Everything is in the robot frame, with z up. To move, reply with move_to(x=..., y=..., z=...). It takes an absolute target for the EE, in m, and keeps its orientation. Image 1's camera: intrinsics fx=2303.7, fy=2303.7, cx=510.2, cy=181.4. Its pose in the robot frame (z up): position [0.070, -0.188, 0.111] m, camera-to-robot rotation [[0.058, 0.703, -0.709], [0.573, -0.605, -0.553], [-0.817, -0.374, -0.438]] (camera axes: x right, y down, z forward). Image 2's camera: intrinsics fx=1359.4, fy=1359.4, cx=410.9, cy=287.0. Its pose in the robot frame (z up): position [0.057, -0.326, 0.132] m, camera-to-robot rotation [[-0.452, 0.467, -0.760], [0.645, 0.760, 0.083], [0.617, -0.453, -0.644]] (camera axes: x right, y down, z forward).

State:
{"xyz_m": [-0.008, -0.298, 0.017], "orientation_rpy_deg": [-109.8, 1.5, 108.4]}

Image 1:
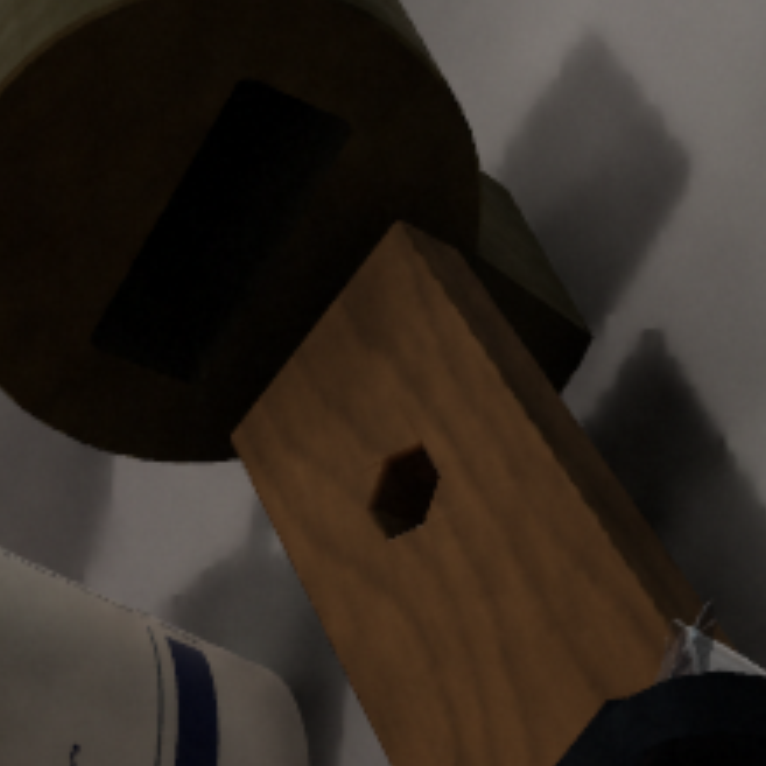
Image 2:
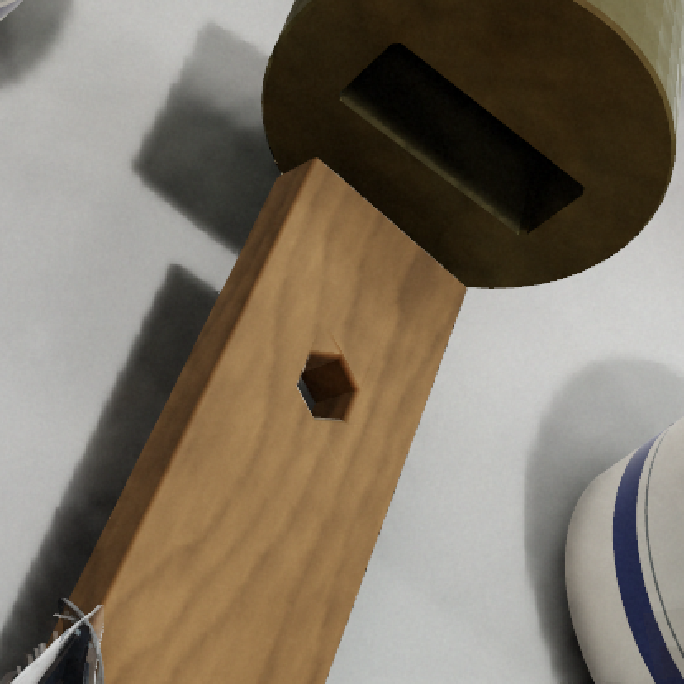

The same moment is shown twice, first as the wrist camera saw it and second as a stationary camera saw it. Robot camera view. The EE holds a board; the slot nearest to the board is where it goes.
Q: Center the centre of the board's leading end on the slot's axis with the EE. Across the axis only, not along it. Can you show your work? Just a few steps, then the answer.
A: Now at [-0.008, -0.298, 0.017]
Move by [-0.001, 0.002, 0.012]
x: -0.008 - 0.001 = -0.009
y: -0.298 + 0.002 = -0.296
z: 0.017 + 0.012 = 0.029
So: move_to(x=-0.009, y=-0.296, z=0.029)
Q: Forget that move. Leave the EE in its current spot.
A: move_to(x=-0.008, y=-0.298, z=0.017)
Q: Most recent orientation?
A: [-109.8, 1.5, 108.4]
